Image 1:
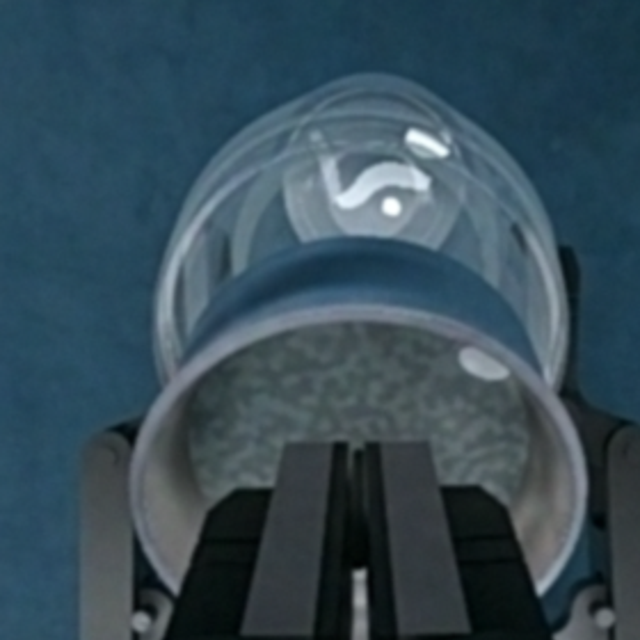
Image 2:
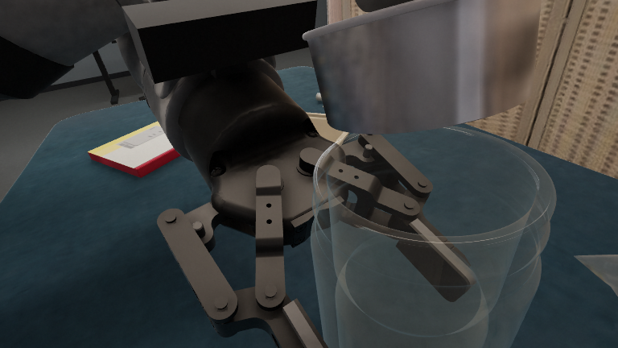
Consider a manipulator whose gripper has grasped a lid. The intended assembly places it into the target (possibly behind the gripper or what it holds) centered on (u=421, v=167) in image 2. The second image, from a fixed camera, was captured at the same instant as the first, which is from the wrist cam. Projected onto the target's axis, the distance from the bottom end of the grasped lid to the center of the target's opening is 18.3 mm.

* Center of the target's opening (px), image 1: [360, 349]
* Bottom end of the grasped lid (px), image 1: [359, 412]
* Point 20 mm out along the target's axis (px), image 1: [356, 396]
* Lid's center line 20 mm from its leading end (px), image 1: [358, 507]
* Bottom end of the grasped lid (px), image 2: [418, 102]
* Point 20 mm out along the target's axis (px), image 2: [429, 97]
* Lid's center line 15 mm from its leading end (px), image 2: [412, 39]
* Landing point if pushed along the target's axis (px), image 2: [413, 163]
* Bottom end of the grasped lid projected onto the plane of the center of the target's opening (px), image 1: [362, 368]
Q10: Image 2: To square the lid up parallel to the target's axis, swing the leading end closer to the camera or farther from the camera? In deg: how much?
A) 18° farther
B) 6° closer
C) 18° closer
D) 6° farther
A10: D
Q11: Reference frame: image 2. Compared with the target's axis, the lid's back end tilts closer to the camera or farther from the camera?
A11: Farther
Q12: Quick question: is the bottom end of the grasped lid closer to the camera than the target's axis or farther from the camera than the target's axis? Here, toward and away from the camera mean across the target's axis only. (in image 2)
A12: Farther
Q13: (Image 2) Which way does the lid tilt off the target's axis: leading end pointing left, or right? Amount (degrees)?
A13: 9° right
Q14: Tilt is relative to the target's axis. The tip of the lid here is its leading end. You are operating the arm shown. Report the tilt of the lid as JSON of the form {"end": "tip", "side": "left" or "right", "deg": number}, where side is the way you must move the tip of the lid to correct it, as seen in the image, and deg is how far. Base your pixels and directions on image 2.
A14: {"end": "tip", "side": "left", "deg": 9}
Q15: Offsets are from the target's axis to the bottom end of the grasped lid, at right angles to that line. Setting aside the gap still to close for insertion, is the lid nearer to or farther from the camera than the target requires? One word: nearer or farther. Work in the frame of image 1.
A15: farther
